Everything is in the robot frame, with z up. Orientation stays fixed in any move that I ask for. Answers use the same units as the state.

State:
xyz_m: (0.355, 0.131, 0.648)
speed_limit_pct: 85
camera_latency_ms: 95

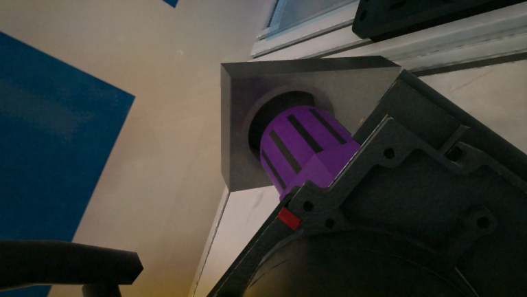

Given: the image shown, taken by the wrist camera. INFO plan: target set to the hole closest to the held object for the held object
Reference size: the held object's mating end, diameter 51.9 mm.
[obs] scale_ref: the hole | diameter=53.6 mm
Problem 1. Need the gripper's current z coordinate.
0.648 m
